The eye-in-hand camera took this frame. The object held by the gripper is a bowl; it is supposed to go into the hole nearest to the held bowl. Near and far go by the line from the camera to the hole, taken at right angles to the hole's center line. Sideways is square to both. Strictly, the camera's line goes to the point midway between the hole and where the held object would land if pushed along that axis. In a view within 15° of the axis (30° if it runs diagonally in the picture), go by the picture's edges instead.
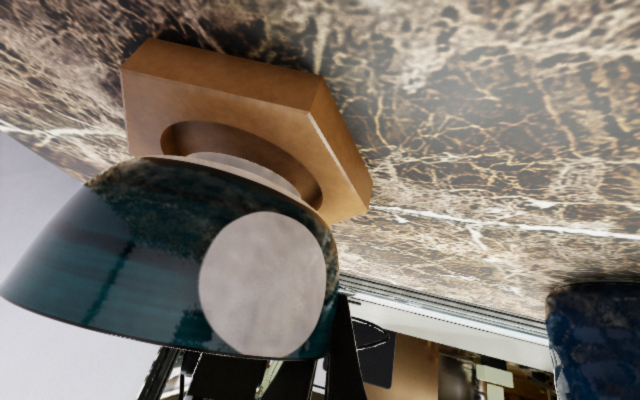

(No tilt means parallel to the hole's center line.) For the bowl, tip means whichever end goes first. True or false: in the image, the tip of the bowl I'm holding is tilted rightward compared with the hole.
False
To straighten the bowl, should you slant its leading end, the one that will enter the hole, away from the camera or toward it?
away
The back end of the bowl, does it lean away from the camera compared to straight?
Yes
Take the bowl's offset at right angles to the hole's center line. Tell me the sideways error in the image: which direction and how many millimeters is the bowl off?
Right, 0.8 mm
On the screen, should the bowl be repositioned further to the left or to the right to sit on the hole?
It should be repositioned further to the left.
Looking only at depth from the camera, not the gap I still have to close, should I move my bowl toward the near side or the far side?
Toward the far side.
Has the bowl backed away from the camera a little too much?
No
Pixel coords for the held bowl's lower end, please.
[245, 185]
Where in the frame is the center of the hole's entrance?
[244, 182]
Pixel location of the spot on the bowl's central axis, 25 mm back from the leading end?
[227, 232]
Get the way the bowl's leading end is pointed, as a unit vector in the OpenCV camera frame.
[0.22, -0.90, 0.37]
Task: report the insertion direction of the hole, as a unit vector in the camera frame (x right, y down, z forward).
[0.24, -0.85, 0.47]
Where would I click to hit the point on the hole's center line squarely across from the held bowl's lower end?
[241, 188]
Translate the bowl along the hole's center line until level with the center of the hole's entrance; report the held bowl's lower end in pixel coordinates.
[247, 178]
